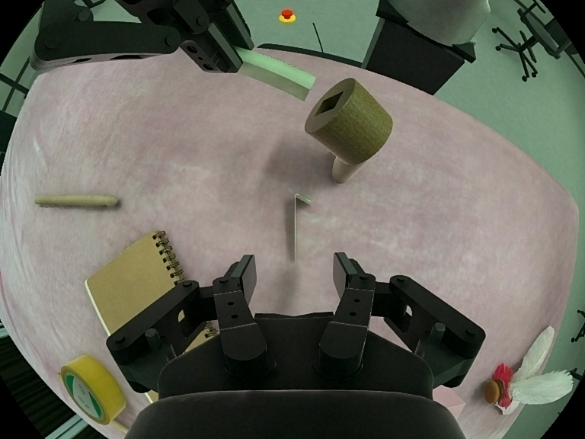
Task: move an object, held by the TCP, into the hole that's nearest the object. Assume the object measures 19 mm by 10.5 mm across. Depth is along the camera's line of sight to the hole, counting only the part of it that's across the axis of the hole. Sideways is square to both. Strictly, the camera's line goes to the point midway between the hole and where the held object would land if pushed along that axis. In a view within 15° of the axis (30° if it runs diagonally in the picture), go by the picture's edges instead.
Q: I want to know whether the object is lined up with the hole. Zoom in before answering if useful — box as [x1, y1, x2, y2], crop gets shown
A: [200, 0, 380, 180]
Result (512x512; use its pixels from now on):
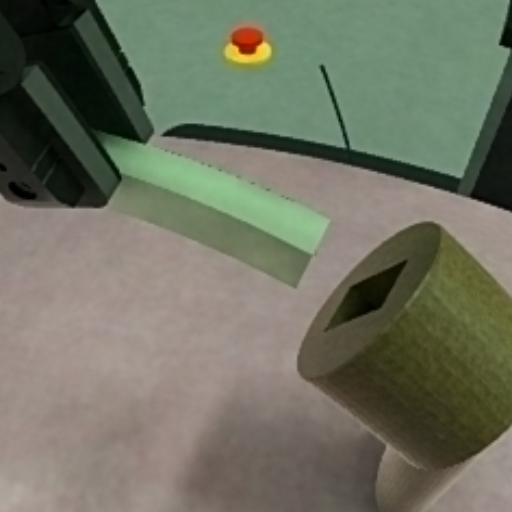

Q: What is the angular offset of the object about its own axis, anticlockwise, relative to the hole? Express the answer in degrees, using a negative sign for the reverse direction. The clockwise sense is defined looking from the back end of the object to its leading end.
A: -5

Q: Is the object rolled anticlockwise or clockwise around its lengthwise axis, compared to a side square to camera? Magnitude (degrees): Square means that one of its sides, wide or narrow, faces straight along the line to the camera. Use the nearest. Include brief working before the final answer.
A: Across its leading end, its midline runs from (303,273) to (320,238)
Square to the camera, that would run from (302,275) to (322,235)
So it's rolled about 28° anticlockwise
So: 28 degrees anticlockwise

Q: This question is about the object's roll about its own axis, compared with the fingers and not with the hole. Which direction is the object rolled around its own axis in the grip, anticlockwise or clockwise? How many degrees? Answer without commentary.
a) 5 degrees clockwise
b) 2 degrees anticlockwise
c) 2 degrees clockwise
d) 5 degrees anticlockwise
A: a

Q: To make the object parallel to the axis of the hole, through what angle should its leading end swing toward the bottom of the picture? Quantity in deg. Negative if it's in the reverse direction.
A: 14

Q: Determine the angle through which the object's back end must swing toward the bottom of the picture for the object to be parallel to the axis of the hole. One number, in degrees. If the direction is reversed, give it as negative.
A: -14

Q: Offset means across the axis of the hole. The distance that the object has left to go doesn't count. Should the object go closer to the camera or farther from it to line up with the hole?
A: Farther

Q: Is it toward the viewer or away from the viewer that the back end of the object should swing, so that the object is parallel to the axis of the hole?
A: Toward

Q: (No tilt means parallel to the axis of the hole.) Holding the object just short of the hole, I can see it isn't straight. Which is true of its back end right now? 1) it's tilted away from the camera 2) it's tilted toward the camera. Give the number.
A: 1
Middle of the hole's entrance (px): (364,296)
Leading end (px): (312,255)
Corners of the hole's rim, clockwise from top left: (350,286), (409,258), (381,308), (323,332)
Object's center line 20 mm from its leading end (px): (226,218)
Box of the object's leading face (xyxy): [295, 218, 330, 288]
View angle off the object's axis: 89 degrees
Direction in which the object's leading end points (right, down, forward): [0.91, 0.37, 0.17]
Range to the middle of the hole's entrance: 15.6 cm
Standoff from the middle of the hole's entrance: 17.0 mm
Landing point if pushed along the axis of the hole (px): (370,302)
